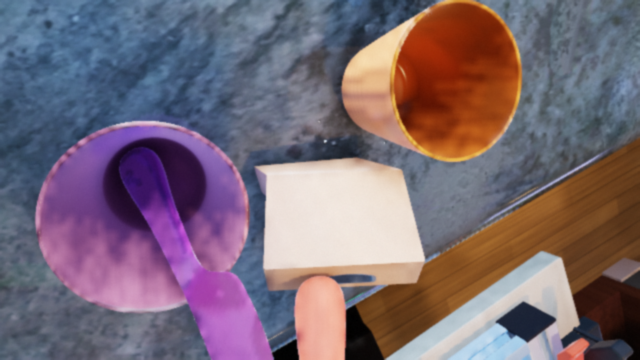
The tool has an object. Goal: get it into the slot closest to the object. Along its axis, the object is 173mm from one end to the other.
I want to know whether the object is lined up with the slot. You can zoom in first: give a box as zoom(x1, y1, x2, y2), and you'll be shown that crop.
zoom(240, 190, 410, 360)
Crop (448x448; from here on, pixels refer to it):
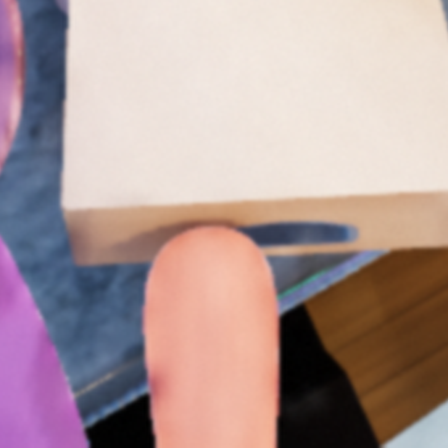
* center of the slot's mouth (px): (284, 234)
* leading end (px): (209, 232)
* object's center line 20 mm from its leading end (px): (214, 340)
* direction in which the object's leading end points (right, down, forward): [-0.04, -0.71, 0.70]
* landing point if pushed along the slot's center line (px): (209, 225)
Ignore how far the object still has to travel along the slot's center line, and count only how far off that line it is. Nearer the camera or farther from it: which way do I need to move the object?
Farther from it.
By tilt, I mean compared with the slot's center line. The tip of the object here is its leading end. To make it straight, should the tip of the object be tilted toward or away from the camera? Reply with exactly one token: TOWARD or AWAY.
TOWARD
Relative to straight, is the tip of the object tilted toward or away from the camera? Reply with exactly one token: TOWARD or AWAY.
AWAY
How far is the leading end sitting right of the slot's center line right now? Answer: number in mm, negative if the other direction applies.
-13
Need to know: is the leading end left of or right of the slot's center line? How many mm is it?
13 mm left
